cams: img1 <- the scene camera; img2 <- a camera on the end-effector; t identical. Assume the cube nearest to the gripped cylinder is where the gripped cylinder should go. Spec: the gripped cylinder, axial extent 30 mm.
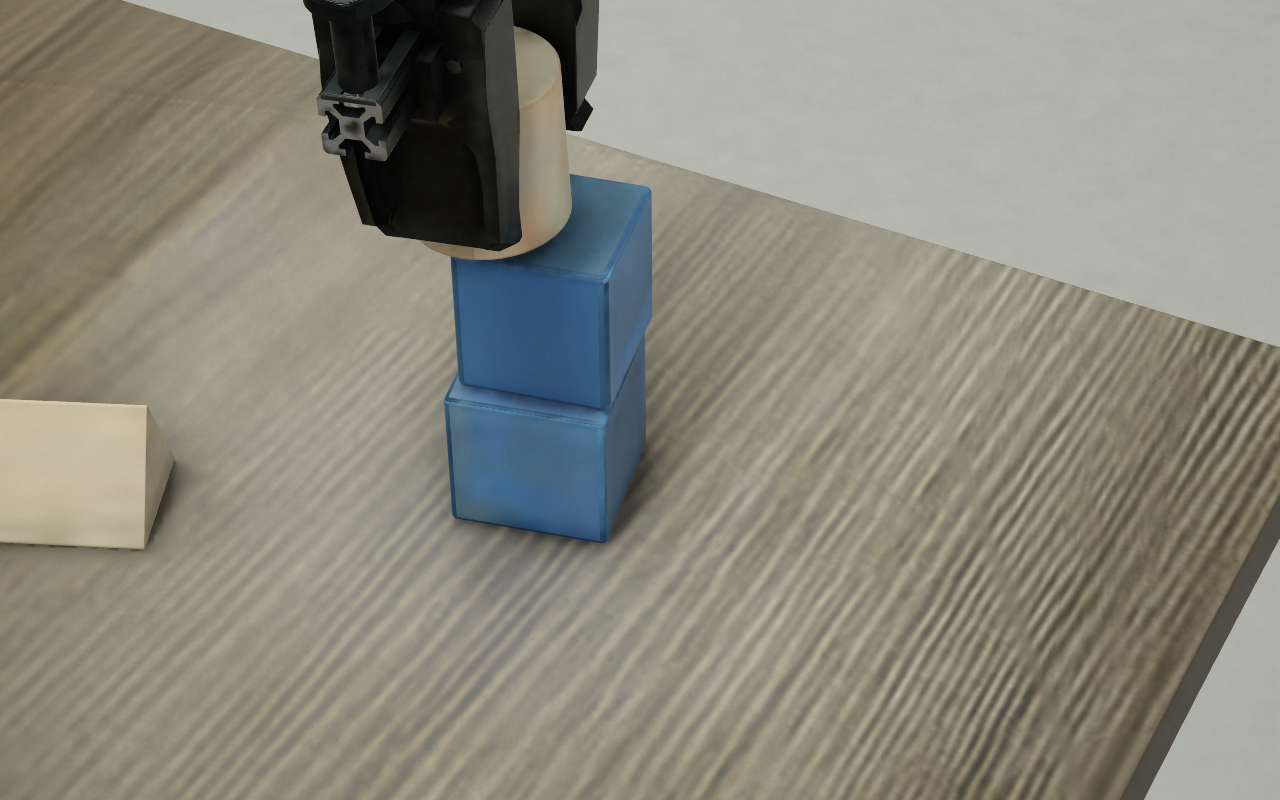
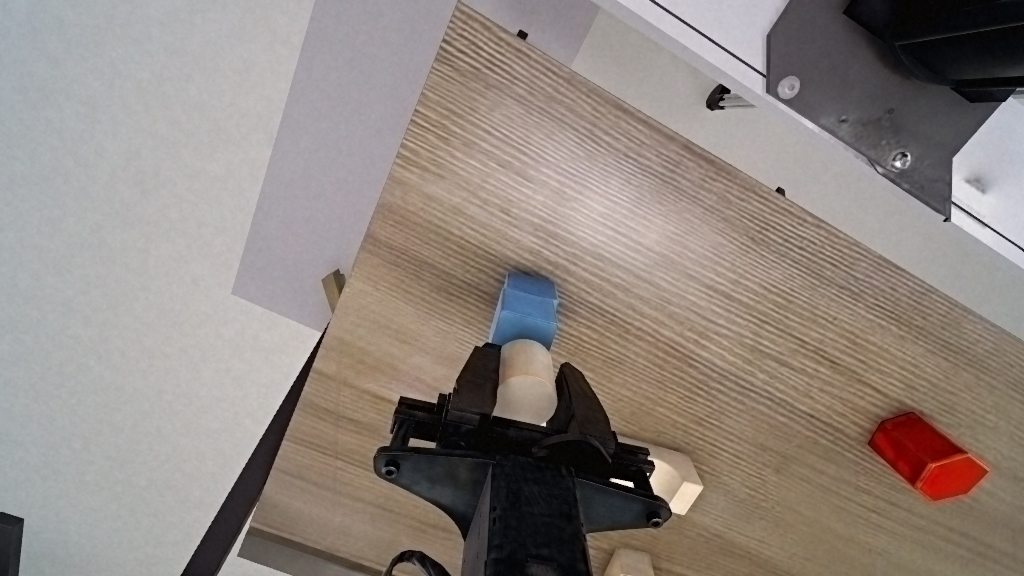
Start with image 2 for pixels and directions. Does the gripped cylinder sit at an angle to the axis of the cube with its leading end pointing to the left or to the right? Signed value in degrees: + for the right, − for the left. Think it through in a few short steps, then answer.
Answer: Leading end at [522, 363]
20 mm back along its center line: [523, 388]
If it were straight, that would be at [523, 387]
The difference has a component of 0.3 px to the right
At about 2.2 px/mm, that's 0.3 / 2.2 = 0.1 mm
Its back end leans asin(0.1 / 20) = 0° that way
So: 0
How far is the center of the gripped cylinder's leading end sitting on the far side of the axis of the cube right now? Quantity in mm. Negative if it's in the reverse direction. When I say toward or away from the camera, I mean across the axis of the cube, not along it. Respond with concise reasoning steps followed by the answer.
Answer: Image 2: leading end at [522, 363], cube at [522, 342]
Image 1: leading end at [489, 211], cube at [552, 218]
Let g be the gap along the axis, d the offset away from image 2's camera, and s the offset to the right in image 2
s ≈ 0.2 mm
In image 2 it looks 10.4 mm out along the axis: 0.5 g + 0.87 d = 10.4
In image 1 it looks 1.5 mm out along the axis: 0.81 g + 0.02 d - 0.58 s = 1.5
Solving: g = 1.7 mm, d = 11.0 mm
So: 11.0
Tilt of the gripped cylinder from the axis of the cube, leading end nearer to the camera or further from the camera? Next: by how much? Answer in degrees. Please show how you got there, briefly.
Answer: If it were straight, the gripped cylinder would be seen about 33° from end-on
It's seen about 35° from end-on
Its back end leans 35 - 33 = 2° further from the camera, so its leading end points nearer to the camera
So: nearer, 2°
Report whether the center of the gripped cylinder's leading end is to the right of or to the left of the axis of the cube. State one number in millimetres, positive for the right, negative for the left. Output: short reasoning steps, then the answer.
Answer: Leading end at [522, 363], cube at [522, 342]
Gap along the axis ≈ 1.8 mm
Pushed straight on, it lands at [522, 361]
Its miss has a component of 0.5 px to the right
Scale that way ≈ 2.01 px/mm
Offset = 0.5 / 2.01 = 0.2 mm
So: 0.2
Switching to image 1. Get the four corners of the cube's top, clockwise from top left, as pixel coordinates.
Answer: [502, 159], [654, 184], [606, 281], [446, 253]
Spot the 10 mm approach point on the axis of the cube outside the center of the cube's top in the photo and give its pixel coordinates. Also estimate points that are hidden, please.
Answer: [550, 171]
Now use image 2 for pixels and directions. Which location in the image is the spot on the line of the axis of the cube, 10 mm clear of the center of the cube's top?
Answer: [522, 353]
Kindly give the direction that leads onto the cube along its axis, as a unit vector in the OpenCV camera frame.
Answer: [0.01, -0.38, 0.92]
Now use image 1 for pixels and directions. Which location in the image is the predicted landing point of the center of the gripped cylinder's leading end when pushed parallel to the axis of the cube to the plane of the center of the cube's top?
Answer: [490, 220]
